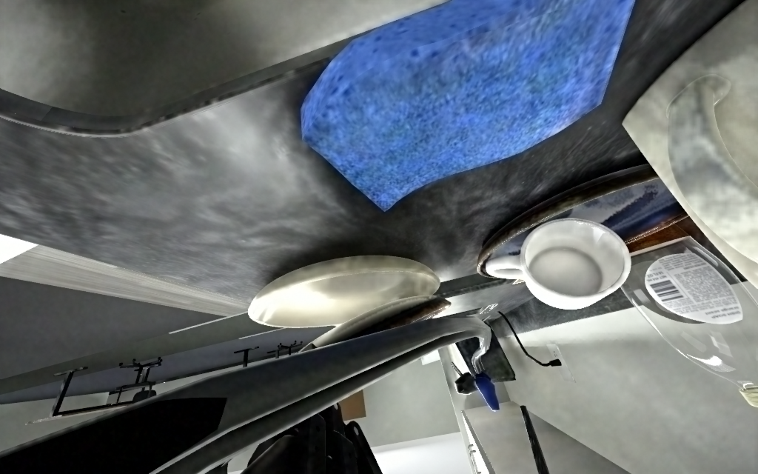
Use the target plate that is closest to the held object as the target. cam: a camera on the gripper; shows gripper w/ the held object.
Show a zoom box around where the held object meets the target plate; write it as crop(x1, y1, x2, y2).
crop(200, 94, 580, 474)
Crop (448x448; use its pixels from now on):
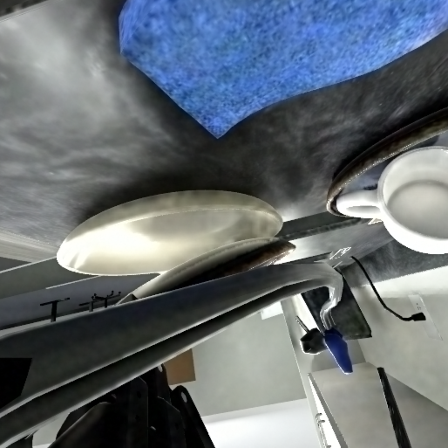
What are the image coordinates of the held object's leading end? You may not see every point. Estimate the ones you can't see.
[183, 279]
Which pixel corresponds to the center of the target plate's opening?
[178, 250]
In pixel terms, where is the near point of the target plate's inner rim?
[173, 213]
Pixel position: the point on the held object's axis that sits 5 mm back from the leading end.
[185, 284]
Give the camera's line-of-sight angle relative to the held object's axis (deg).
82
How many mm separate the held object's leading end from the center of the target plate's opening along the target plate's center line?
30.2 mm
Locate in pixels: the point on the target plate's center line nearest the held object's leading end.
[182, 280]
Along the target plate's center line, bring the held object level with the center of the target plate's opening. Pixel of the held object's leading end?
[179, 249]
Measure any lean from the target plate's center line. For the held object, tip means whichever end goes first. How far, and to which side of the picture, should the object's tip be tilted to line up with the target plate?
16° to the right
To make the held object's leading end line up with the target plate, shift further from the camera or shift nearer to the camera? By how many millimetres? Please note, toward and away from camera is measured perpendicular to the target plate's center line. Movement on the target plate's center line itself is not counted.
Unclear from this view: probably between 7.0 mm nearer and 11.0 mm further. A closer look or another angle would help.
